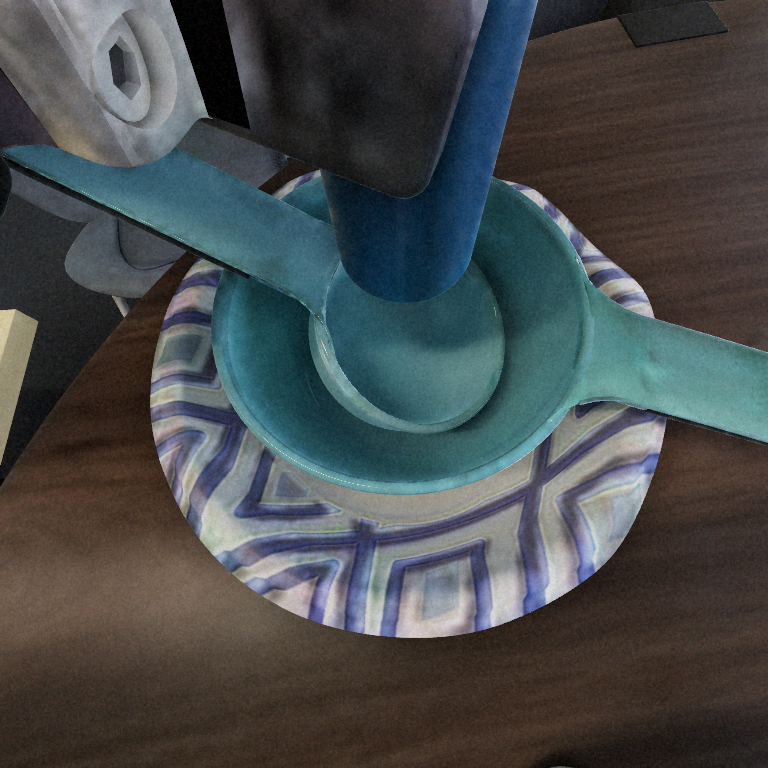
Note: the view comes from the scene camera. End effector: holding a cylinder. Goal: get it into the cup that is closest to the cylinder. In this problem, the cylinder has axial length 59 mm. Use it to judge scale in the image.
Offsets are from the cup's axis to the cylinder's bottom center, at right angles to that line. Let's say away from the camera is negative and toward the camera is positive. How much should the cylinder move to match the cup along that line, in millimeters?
+9.4 mm
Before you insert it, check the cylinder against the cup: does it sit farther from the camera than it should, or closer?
Farther
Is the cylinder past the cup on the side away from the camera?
Yes
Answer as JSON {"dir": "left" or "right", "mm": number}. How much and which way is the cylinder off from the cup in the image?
{"dir": "right", "mm": 1.3}
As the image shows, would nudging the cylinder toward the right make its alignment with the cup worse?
Yes
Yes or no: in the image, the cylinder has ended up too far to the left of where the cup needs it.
No
